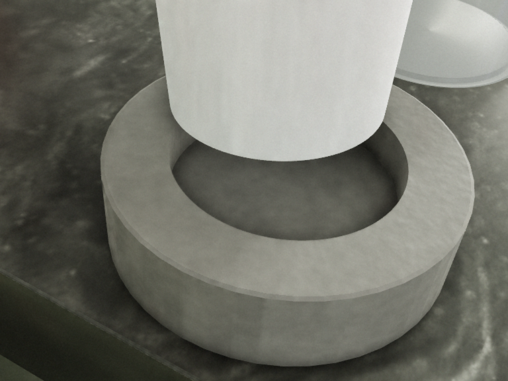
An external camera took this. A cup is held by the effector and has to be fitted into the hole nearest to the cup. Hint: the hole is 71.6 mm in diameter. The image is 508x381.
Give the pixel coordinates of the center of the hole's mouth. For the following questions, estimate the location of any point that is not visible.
(288, 152)
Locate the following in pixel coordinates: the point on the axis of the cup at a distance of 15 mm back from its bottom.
(279, 58)
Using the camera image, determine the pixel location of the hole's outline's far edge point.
(296, 85)
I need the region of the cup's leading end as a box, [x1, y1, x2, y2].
[170, 53, 384, 163]
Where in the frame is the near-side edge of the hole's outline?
(279, 239)
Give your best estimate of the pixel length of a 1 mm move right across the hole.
3.3
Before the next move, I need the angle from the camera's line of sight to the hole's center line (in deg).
50.6
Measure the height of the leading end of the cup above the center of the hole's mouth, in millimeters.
3.9
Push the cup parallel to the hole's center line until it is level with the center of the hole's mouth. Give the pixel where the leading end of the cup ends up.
(276, 111)
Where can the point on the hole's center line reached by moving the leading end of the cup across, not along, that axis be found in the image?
(290, 142)
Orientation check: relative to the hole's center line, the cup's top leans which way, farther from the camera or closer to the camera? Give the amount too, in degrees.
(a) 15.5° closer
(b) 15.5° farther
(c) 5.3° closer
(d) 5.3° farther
d
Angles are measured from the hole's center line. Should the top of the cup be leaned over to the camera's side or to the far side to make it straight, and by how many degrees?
To the camera's side, 5.3 degrees.
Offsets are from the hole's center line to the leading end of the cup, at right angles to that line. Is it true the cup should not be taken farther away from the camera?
Yes
